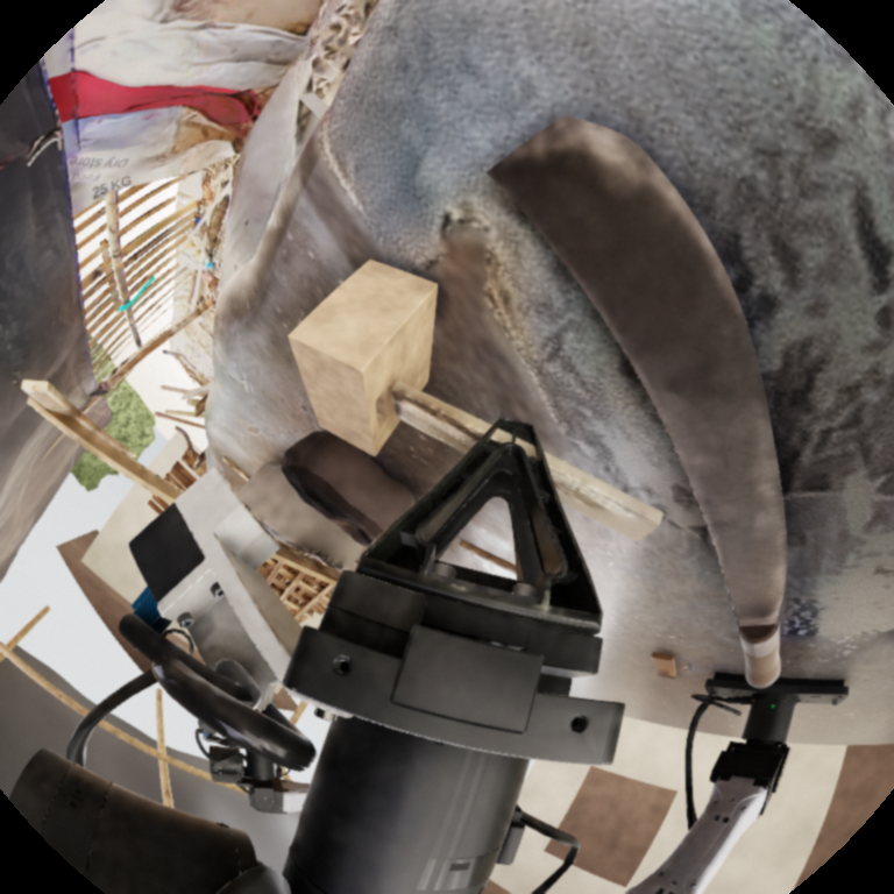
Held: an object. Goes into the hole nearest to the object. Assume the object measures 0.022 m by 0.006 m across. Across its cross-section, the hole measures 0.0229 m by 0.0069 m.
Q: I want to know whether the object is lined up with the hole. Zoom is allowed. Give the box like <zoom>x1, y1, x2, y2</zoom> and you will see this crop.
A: <zoom>340, 330, 490, 480</zoom>
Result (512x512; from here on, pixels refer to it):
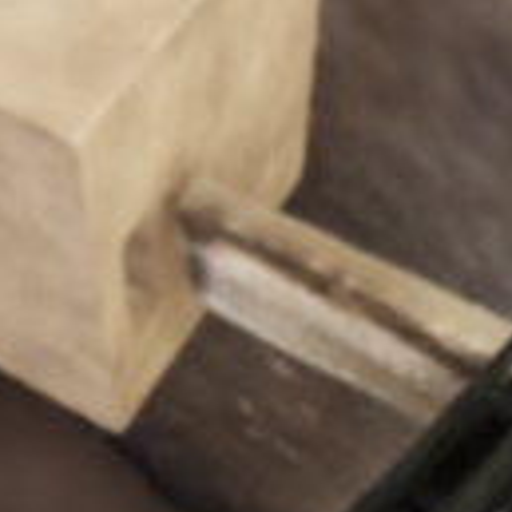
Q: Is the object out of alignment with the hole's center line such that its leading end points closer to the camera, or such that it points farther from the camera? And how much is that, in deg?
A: 7° farther
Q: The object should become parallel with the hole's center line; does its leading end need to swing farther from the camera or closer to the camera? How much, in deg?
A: 7° closer
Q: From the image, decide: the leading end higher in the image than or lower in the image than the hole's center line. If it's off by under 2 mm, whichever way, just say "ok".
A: Higher
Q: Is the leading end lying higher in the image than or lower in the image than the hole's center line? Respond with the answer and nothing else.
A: Higher
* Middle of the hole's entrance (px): [141, 278]
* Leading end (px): [197, 243]
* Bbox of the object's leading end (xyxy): [174, 177, 219, 301]
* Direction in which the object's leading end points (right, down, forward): [-0.86, -0.44, 0.25]
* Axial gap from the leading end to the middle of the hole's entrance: 4.3 mm
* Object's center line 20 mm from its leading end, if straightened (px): [342, 317]
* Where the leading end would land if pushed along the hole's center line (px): [167, 228]
